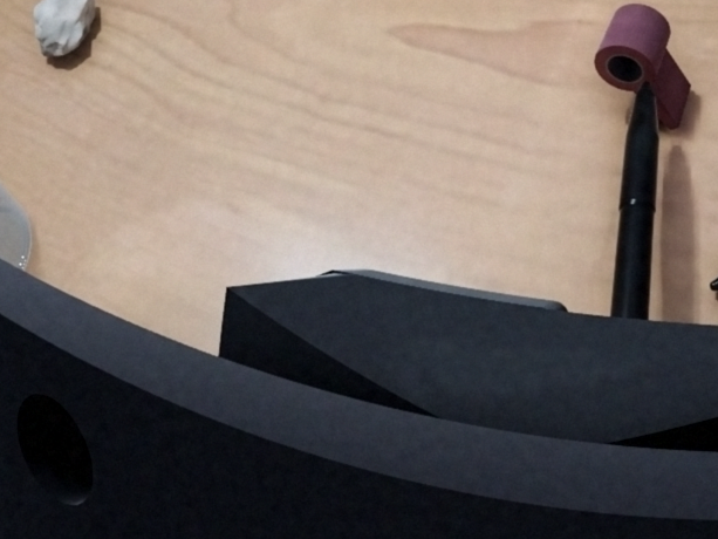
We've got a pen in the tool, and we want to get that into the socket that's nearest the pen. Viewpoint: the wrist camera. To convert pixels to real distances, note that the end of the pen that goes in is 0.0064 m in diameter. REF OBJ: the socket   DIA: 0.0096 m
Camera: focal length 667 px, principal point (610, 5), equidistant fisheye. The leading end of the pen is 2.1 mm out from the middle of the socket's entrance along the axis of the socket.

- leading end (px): (646, 83)
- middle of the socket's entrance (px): (624, 69)
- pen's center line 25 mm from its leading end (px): (641, 155)
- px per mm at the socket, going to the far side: 2.5
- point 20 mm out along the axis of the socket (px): (602, 125)
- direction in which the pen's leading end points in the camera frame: [0.08, -0.60, 0.79]
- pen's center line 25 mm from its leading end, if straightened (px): (619, 156)
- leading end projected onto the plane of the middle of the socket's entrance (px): (648, 77)
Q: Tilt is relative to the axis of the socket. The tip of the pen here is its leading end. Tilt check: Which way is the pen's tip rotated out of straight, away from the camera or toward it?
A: The tip is rotated 6° away from the camera.
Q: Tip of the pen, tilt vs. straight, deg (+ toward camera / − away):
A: -6°
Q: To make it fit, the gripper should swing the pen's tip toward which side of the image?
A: Right
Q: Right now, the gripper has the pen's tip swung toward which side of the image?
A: Left
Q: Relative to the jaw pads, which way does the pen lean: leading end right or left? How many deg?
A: 1° left
